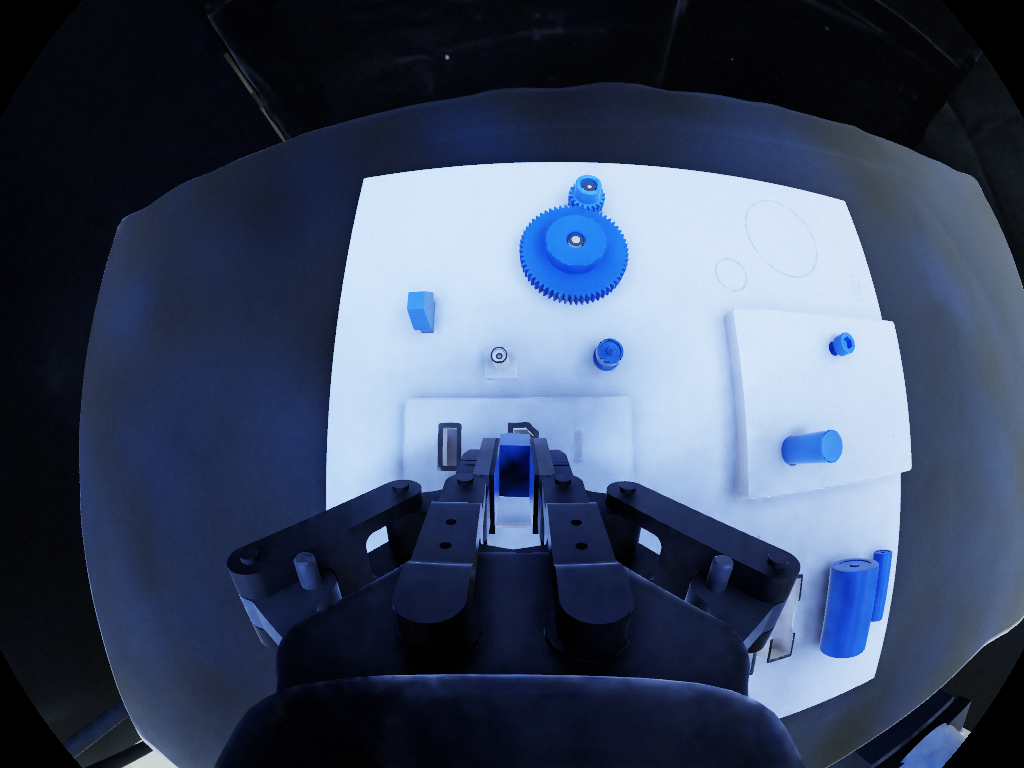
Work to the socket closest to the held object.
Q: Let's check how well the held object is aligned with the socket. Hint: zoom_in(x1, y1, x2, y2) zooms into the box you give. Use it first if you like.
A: zoom_in(480, 400, 580, 500)
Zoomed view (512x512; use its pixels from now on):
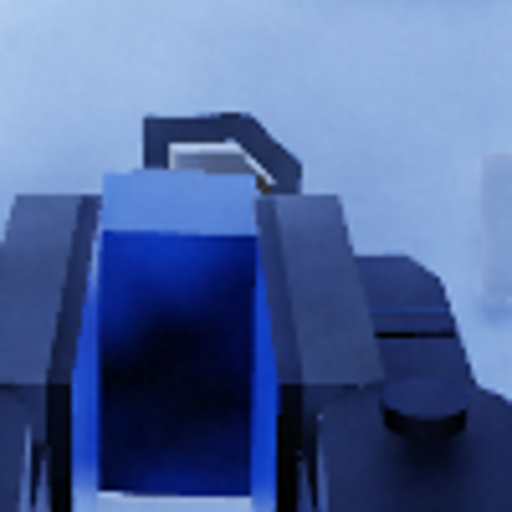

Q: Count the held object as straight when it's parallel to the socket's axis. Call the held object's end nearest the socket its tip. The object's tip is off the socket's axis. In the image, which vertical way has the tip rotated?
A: Up

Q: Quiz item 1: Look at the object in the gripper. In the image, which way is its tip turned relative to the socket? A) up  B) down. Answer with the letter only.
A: A

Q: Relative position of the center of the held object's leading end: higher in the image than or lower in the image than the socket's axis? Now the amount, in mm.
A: 3 mm lower

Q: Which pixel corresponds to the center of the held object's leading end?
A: (174, 260)

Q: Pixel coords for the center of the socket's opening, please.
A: (219, 237)

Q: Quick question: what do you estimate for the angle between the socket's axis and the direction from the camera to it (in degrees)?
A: 3

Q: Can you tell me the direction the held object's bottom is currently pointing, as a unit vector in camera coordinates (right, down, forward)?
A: [0.00, -0.13, 0.99]

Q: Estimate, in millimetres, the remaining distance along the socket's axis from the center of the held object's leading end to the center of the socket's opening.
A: Hard to tell when looking along the axis: roughly 3 to 24 mm. A look from the side would help.

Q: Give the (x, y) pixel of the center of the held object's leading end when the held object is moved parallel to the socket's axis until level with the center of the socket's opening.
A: (185, 265)

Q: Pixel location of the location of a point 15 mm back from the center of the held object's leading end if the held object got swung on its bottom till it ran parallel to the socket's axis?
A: (164, 256)

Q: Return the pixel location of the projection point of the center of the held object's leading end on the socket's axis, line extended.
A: (211, 229)
